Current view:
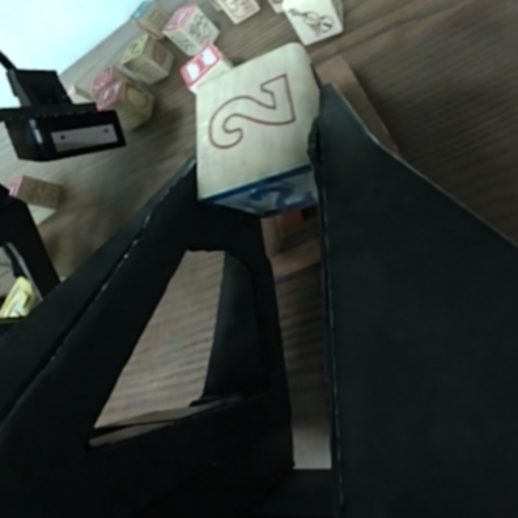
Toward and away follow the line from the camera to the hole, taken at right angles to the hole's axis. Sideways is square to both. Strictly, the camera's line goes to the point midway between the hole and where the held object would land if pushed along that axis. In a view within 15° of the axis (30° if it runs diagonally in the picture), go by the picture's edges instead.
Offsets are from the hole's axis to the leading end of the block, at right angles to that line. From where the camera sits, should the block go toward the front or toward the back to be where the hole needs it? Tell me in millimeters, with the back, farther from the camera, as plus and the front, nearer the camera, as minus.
+4.1 mm
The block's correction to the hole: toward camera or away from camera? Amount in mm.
Away from camera, 4.1 mm.
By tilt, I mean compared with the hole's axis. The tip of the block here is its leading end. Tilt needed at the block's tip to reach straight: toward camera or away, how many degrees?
Toward, 9°
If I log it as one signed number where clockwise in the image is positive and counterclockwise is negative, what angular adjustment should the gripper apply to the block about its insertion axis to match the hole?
-8°
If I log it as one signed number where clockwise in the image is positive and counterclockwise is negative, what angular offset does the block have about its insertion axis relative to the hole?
8°
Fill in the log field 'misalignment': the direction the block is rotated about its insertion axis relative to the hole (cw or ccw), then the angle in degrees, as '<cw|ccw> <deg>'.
cw 8
